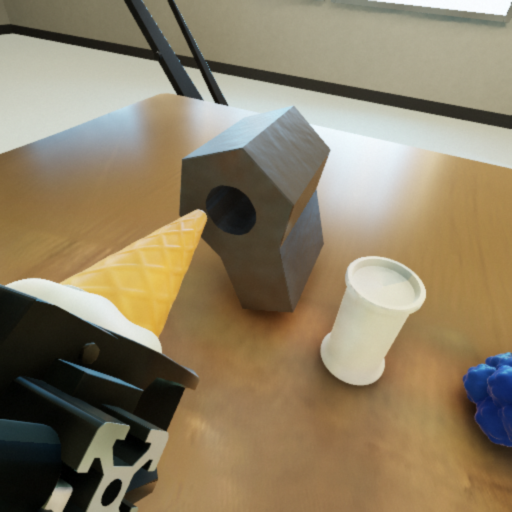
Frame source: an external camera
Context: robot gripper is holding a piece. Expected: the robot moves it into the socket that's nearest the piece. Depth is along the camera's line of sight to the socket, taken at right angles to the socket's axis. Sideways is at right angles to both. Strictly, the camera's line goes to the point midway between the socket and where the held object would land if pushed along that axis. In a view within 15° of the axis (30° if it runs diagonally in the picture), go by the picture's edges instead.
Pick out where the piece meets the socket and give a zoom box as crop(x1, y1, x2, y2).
crop(30, 80, 290, 340)
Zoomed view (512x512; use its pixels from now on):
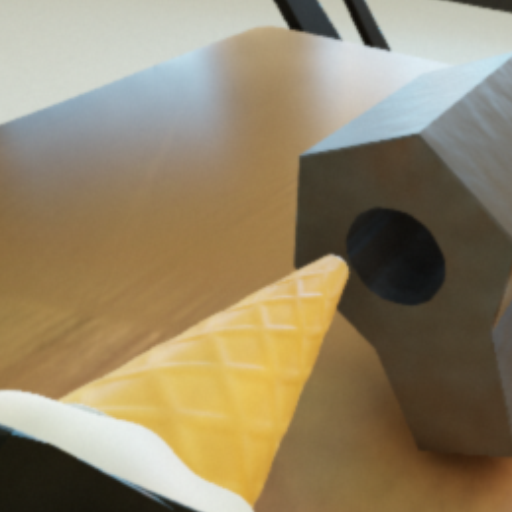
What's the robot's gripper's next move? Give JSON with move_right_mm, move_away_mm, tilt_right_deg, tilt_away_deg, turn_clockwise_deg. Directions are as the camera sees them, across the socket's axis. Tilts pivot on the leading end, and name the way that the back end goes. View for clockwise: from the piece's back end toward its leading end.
{"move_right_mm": 7.0, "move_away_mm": 5.6, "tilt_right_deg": -3, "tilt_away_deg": -2, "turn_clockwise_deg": 0}
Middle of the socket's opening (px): (394,258)
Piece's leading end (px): (339,263)
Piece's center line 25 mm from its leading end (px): (262,349)
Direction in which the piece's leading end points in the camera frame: [0.37, -0.62, 0.69]
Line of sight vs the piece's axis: 46 degrees
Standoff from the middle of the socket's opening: 18.6 mm
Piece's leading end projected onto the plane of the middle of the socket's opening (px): (385,219)
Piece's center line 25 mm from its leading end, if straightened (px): (258,341)
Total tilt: 4 degrees
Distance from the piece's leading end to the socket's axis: 8.9 mm
